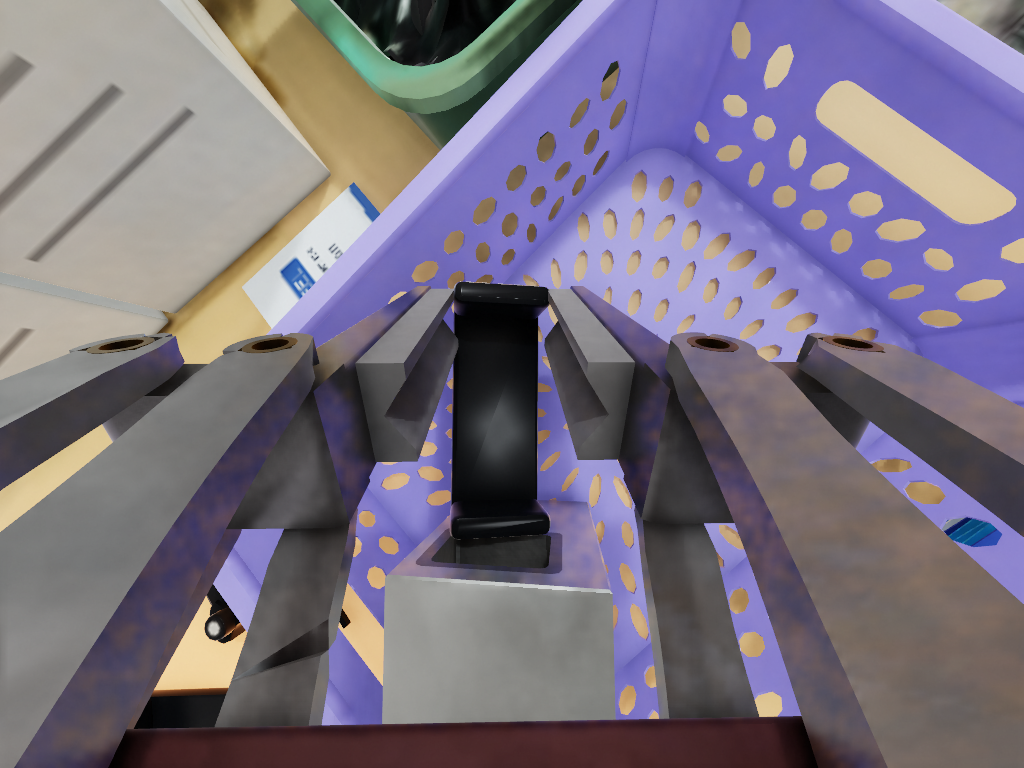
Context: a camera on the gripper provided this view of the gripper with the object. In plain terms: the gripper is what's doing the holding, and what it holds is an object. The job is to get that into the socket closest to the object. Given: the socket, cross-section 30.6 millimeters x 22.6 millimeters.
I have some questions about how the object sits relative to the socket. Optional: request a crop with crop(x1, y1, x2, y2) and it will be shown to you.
crop(230, 260, 710, 740)
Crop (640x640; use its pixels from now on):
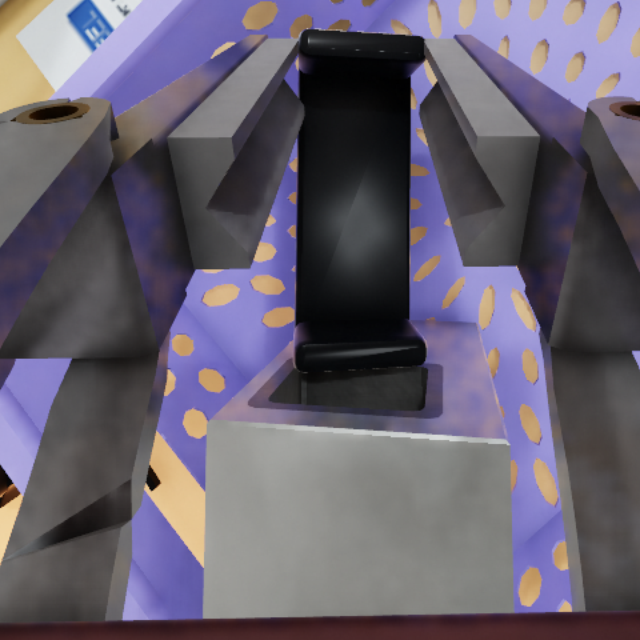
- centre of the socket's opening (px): [353, 383]
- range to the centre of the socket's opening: 10.9 cm
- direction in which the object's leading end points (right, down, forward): [-0.01, 1.00, -0.05]
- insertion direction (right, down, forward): [0.01, 1.00, -0.07]
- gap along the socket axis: 1.3 mm
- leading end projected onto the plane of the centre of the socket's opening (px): [356, 360]
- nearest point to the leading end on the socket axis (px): [353, 376]

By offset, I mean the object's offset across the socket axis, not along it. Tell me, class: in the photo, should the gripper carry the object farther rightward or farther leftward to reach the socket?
It should carry it farther leftward.

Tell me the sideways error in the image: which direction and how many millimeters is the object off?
Right, 0.6 mm

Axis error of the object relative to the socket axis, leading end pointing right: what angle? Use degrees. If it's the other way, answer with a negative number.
-0.6

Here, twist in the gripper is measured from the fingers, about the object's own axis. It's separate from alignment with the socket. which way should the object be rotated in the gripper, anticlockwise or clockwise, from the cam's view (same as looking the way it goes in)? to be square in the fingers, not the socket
clockwise

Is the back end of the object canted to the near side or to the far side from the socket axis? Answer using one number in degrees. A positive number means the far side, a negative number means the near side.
-1.0

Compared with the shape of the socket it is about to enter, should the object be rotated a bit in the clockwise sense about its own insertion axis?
Yes

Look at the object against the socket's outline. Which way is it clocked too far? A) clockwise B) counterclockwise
B

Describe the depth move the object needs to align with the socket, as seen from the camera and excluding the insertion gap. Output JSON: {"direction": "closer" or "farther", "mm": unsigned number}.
{"direction": "closer", "mm": 13.4}
